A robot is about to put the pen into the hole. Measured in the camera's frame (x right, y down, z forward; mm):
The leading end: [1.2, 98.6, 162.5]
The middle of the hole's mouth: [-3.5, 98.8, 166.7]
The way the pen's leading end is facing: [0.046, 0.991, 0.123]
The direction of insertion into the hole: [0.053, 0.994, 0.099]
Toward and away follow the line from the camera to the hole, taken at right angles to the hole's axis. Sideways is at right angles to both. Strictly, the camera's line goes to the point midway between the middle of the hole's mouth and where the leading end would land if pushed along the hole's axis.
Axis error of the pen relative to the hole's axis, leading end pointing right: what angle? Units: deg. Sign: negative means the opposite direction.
-0.4

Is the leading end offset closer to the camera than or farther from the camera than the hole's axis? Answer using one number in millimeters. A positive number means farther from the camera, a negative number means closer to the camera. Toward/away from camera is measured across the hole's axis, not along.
-4.4

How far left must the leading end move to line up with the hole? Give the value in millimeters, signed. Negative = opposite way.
4.5

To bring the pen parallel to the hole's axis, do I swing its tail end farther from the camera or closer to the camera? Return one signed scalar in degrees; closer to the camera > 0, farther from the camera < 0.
-1.4
